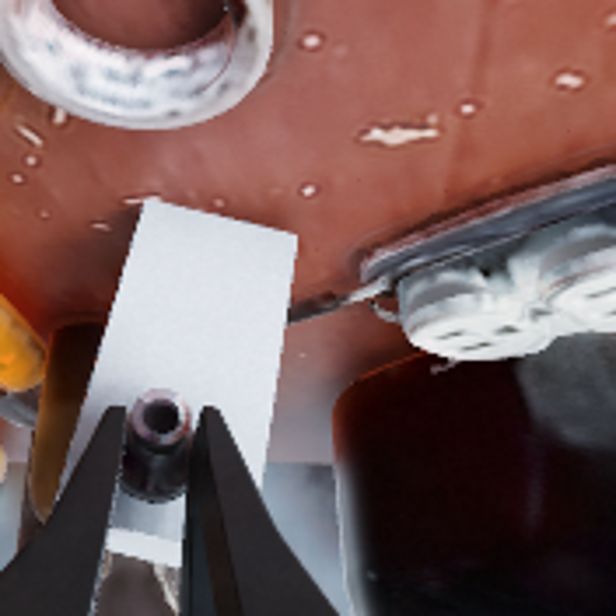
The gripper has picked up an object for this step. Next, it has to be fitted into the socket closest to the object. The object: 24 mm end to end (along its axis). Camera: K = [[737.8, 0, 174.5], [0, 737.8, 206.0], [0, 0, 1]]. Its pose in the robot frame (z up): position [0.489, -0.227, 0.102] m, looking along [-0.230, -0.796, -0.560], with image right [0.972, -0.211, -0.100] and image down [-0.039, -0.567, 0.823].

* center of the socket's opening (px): (153, 455)
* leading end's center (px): (153, 460)
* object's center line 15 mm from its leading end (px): (160, 435)
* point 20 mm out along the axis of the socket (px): (162, 425)
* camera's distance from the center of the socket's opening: 15.5 cm
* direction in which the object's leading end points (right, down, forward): [-0.10, 0.58, 0.81]
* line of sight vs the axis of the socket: 15.5°
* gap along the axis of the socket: 3 mm
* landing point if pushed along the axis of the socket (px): (152, 464)
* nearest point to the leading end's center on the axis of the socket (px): (155, 451)
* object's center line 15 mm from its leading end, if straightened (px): (160, 438)

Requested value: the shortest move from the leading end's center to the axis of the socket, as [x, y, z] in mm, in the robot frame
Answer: [0.1, 0.0, -1.8]

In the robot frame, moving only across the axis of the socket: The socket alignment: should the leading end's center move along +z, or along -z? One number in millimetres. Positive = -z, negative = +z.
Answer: 2

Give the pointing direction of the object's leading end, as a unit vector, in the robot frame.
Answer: [-0.31, -0.95, 0.03]

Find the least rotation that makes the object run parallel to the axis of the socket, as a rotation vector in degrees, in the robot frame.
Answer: [2, -1, 0]

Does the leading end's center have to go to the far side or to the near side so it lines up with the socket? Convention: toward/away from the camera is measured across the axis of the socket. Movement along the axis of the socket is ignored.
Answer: far side

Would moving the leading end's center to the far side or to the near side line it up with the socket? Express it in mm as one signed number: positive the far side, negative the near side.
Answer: 2
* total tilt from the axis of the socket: 2.0°
